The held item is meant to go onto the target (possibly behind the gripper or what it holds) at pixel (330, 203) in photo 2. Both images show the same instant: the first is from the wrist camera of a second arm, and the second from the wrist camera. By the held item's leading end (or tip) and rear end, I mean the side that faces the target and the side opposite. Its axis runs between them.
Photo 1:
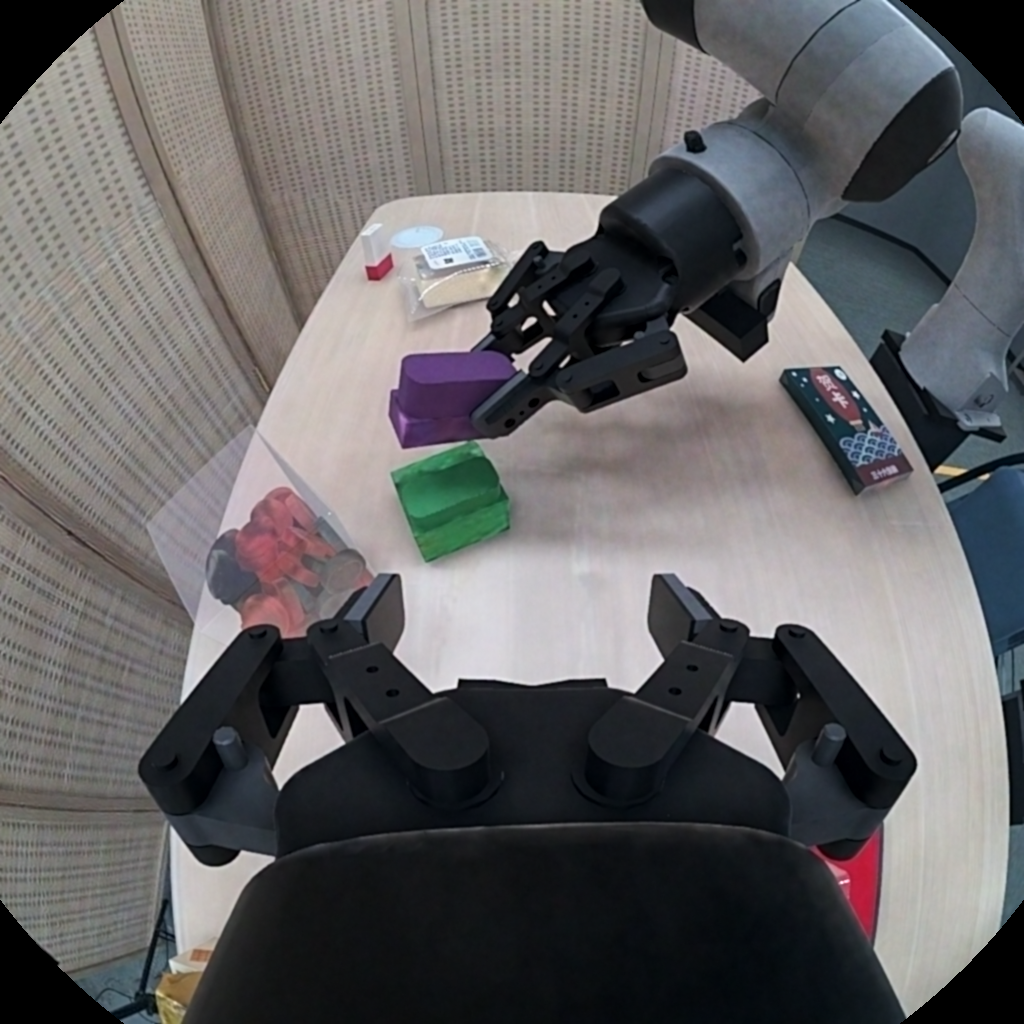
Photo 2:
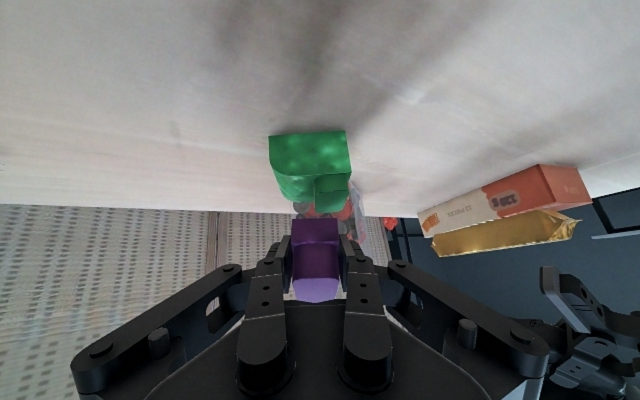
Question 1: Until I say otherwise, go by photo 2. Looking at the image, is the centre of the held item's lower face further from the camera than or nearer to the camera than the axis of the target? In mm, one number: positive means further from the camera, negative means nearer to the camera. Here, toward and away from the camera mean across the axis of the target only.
-10.8

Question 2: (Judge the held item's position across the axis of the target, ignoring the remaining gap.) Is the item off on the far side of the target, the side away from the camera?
No

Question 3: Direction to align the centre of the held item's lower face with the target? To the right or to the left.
right

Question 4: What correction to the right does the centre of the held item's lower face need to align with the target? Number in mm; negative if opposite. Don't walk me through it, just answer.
15.9

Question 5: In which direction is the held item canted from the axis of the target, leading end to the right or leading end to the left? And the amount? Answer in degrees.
3° right

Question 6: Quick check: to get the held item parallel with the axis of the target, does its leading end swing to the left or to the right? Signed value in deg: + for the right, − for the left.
-3

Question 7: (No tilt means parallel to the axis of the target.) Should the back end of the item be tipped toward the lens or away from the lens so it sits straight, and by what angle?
Away from the lens, 19°

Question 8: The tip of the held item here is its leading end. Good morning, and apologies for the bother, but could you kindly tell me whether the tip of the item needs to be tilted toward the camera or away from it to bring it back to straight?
Toward
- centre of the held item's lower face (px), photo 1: (448, 425)
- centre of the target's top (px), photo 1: (450, 485)
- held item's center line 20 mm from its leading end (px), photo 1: (454, 395)
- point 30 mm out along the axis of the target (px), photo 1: (443, 454)
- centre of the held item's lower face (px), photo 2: (315, 240)
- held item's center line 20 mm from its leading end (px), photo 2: (315, 265)
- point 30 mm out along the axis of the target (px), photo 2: (334, 237)
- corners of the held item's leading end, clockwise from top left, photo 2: (291, 218), (337, 217), (332, 256), (298, 257)
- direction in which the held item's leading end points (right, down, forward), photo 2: [-0.03, -0.79, 0.61]
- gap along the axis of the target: 31.9 mm
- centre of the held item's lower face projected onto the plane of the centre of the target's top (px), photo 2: (311, 201)
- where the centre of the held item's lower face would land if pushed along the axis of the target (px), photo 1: (455, 459)

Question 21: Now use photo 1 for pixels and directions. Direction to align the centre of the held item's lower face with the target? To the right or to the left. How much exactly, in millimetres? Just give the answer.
6.3 mm left

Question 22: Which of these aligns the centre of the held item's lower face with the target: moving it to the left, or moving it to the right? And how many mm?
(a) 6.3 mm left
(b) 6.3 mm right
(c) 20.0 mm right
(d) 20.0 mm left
a
